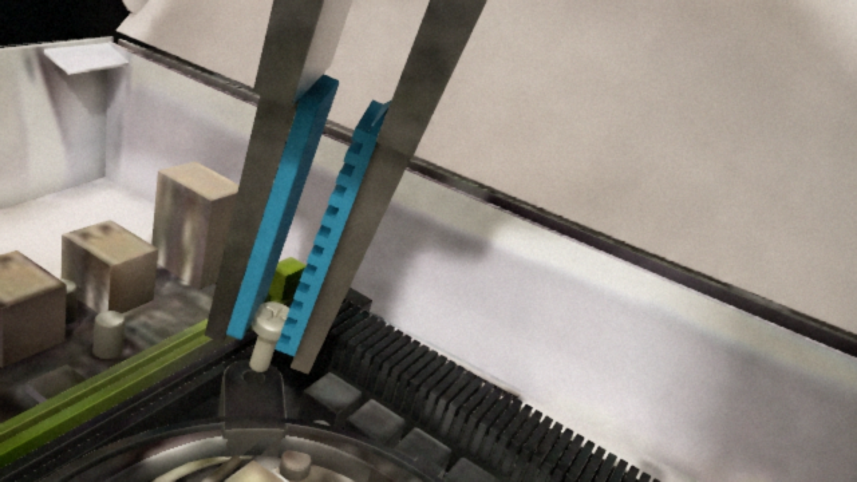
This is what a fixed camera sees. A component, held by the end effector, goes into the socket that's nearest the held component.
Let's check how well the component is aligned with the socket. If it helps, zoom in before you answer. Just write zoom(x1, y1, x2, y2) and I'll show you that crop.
zoom(180, 250, 320, 390)
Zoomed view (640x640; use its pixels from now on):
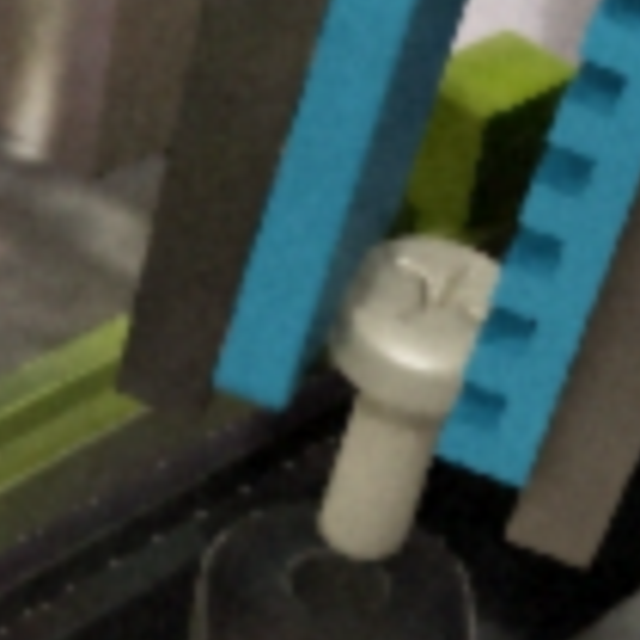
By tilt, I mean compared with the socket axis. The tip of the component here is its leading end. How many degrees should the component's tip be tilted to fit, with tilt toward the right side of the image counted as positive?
5°
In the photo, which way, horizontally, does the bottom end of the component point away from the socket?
Left
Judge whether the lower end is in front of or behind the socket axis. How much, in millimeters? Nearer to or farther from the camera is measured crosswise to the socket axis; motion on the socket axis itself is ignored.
1.8 mm behind
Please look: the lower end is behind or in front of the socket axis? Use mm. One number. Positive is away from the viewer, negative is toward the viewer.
1.8
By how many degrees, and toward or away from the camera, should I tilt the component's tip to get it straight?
8 degrees, toward the camera.
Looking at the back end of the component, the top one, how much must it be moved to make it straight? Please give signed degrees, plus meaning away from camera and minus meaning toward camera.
+8°
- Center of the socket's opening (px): (336,580)
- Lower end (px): (361,531)
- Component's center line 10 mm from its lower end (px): (411,378)
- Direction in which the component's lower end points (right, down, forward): [-0.35, 0.76, 0.55]
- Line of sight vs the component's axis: 42°
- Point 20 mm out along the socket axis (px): (401,211)
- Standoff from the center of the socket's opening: 1.5 mm
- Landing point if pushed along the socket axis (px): (356,556)
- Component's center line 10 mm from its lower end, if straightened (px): (393,352)
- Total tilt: 10°
